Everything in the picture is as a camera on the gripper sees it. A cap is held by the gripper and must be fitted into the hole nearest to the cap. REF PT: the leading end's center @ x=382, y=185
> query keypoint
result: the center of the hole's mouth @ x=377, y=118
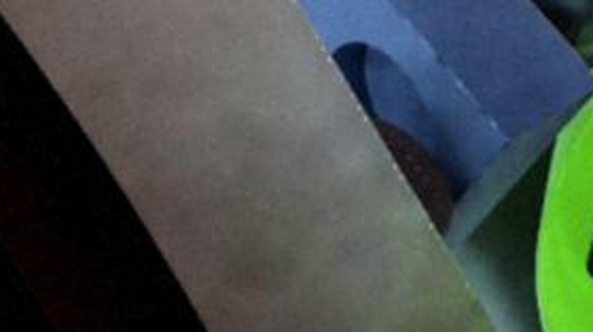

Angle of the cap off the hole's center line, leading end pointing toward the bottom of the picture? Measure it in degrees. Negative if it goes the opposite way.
-11
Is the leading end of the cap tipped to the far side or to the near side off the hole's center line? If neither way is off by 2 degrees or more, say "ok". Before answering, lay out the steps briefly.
Leading end at x=382, y=185
10 mm back along its center line: x=355, y=213
If it were straight, that would be at x=346, y=207
The difference has a component of 4.3 px to the near side
At about 2.56 px/mm, that's 4.3 / 2.56 = 1.7 mm
Its tail end leans asin(1.7 / 10) = 10° that way, so its leading end points to the far side
Answer: Far side
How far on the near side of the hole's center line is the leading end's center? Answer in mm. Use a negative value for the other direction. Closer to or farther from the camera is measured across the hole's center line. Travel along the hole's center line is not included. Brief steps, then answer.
Leading end at x=382, y=185, hole at x=377, y=118
Gap along the axis ≈ 8.7 mm
Pushed straight in, it lands at x=413, y=168
Its miss has a component of 7.1 px to the near side
Scale that way ≈ 2.68 px/mm
Offset = 7.1 / 2.68 = 2.6 mm
Answer: 2.6
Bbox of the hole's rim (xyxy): [324, 42, 434, 190]
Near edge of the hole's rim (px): x=419, y=92
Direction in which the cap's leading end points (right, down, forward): [0.50, -0.50, 0.71]
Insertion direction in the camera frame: [0.70, -0.39, 0.60]
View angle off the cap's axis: 49 degrees
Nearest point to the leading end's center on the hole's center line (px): x=346, y=134
